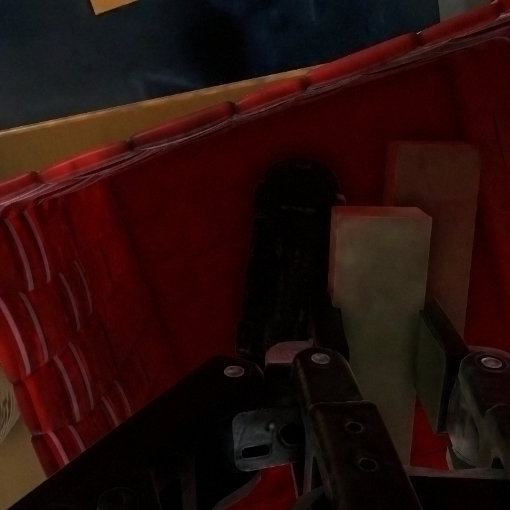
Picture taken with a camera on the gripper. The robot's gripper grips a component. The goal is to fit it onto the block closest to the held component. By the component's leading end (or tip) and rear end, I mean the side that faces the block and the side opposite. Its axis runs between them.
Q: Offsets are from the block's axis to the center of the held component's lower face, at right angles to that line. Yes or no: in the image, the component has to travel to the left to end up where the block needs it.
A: No
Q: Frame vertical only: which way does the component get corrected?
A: Toward the top
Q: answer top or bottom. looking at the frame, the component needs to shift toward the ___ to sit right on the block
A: top
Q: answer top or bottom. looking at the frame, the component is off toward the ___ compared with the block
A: bottom
